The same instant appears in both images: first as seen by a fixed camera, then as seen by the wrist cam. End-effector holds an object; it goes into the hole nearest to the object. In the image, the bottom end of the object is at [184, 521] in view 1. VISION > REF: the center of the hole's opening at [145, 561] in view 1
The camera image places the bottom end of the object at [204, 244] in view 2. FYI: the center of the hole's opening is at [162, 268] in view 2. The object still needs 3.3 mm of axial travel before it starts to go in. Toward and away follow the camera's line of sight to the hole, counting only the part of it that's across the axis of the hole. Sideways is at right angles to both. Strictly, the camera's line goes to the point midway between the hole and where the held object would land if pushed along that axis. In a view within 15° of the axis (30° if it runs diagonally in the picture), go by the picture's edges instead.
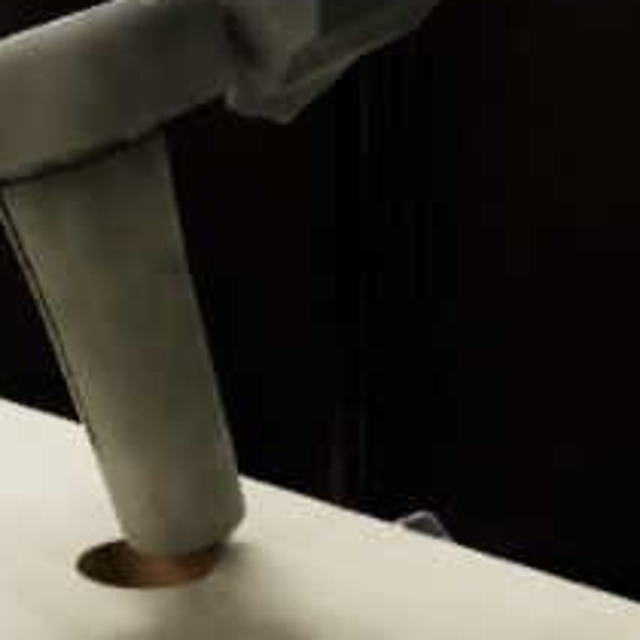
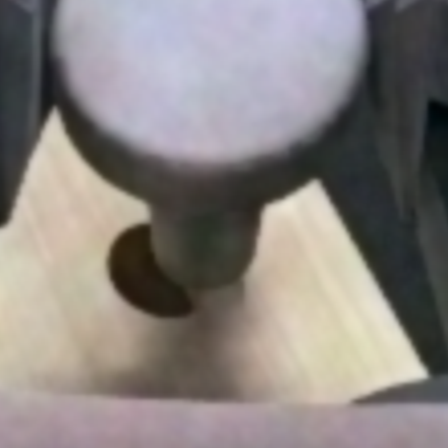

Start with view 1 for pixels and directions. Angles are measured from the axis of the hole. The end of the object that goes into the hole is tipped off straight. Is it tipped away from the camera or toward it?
away
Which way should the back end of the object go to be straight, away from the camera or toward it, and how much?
Away from the camera, 11 degrees.
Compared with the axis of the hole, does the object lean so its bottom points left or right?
right
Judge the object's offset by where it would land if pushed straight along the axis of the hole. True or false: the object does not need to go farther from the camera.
True
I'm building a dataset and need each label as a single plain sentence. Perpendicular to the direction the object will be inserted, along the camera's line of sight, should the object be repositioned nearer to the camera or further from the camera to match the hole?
It should be repositioned nearer to the camera.
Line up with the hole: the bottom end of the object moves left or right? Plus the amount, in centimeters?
0.45 cm left
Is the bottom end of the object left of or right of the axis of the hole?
right
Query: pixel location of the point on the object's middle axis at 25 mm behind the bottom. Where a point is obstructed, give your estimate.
[124, 322]
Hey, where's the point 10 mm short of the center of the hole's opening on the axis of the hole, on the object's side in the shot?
[141, 476]
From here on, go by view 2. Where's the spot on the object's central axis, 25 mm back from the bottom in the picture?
[206, 161]
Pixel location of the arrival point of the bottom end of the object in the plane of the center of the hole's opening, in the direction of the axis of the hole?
[198, 256]
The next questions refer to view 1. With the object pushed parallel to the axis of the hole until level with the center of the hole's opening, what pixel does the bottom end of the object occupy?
[185, 548]
